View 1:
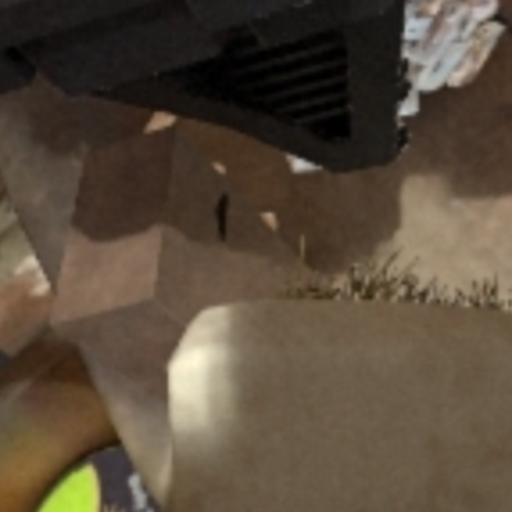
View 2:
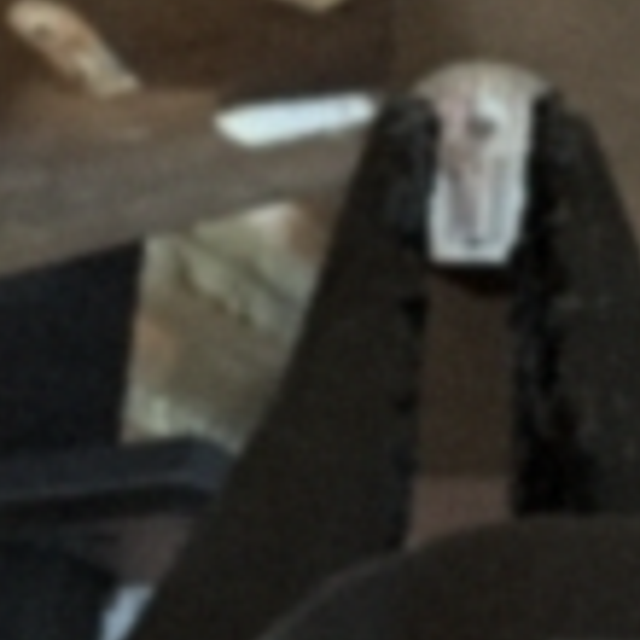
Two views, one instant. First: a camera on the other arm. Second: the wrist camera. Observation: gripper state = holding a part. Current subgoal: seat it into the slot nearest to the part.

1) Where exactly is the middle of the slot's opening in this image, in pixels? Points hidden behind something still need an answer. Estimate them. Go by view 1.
[221, 213]
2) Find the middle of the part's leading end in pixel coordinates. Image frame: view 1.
[293, 157]
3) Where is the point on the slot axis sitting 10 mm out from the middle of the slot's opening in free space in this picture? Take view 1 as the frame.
[256, 204]
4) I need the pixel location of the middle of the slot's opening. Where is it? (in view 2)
[490, 278]
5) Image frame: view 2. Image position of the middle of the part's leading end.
[469, 257]
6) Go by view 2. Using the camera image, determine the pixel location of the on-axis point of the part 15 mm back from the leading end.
[477, 164]
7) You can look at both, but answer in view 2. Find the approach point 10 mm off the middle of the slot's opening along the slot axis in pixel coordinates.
[495, 238]
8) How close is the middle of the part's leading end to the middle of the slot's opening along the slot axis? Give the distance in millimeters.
24.4 mm
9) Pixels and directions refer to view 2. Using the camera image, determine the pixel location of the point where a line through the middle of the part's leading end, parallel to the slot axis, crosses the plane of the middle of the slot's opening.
[459, 354]
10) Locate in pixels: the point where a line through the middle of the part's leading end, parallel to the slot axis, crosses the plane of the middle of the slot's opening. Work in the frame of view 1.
[203, 183]
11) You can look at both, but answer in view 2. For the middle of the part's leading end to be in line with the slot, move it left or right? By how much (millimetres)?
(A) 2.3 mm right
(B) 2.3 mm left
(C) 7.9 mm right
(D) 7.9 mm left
A
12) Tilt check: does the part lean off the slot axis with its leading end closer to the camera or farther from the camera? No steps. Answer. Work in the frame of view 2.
Closer
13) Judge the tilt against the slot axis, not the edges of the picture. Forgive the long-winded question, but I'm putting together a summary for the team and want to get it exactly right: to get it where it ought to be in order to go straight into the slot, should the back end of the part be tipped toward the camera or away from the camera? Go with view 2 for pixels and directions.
Toward
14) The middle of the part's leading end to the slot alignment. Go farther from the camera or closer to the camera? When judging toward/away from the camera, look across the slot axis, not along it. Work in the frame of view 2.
Farther
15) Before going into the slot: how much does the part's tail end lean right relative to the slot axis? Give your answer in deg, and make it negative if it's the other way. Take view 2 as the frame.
-1
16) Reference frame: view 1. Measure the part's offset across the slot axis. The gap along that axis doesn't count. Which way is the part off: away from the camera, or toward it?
toward
